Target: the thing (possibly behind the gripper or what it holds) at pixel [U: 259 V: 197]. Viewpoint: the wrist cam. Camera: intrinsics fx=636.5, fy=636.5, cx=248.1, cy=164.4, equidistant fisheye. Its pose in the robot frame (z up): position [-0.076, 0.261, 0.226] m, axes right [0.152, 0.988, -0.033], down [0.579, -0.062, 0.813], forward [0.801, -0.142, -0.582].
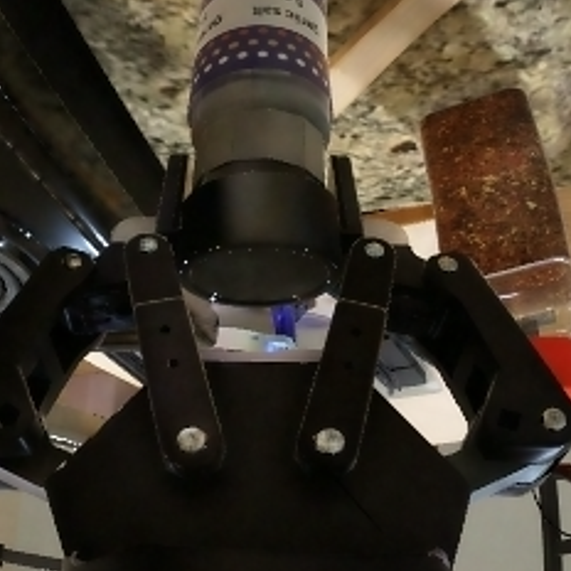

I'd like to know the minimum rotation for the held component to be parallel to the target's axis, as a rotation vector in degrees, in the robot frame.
[0, -2, 0]
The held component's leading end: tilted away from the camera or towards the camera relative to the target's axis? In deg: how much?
towards, 2°
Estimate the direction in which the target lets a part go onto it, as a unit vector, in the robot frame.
[0.00, 0.00, -1.00]
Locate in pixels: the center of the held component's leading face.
(261, 212)
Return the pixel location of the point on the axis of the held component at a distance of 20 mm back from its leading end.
(260, 276)
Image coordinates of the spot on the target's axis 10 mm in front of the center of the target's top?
(259, 227)
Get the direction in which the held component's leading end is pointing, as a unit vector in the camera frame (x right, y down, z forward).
[0.03, -0.83, 0.56]
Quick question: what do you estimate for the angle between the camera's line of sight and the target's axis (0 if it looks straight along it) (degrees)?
57°
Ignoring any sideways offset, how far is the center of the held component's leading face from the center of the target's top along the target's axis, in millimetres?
5.8 mm
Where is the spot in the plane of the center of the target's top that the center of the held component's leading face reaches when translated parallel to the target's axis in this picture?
(261, 194)
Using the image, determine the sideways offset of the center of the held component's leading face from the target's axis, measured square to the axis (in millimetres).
1.6 mm
